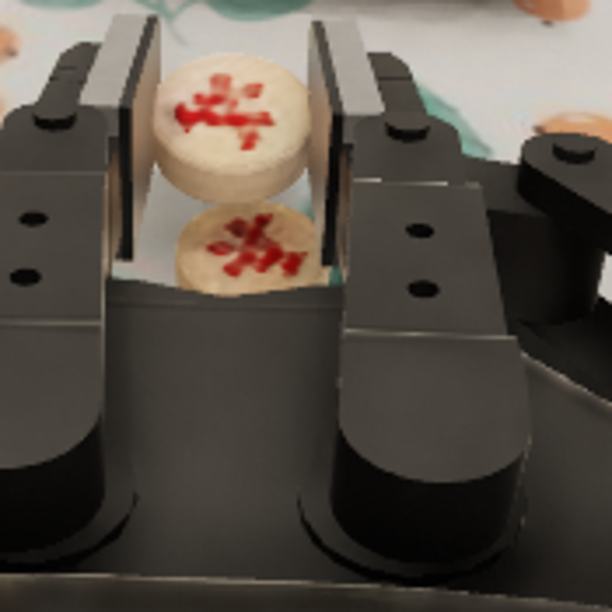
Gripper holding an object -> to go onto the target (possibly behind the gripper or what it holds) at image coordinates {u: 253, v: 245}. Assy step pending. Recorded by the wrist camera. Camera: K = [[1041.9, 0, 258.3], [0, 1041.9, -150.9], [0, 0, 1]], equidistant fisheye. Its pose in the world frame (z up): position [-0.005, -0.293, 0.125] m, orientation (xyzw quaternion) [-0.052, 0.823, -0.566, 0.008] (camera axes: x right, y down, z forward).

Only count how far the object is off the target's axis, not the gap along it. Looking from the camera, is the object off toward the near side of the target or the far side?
Far side

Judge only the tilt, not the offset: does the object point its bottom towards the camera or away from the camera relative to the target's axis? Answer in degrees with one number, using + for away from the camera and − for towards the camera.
10

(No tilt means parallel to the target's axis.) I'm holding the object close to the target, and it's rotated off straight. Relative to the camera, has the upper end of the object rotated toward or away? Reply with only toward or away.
toward

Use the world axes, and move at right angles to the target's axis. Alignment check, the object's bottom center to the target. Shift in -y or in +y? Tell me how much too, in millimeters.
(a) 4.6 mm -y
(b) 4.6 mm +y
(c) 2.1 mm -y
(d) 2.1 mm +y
b

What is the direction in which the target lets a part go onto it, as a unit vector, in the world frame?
[0.00, 0.00, -1.00]

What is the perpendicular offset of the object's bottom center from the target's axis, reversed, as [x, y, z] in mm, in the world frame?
[-4.6, 4.6, 0.0]

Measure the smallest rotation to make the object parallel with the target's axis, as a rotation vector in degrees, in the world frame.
[10, 0, 0]

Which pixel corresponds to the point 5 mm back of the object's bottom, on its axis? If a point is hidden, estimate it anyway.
[232, 126]

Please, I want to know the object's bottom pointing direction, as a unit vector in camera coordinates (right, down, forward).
[-0.03, 0.85, 0.52]

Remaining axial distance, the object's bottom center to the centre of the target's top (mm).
15.9 mm

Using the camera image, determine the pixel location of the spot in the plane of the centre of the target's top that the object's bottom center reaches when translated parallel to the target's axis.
[228, 224]

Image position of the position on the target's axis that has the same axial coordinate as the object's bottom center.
[258, 169]
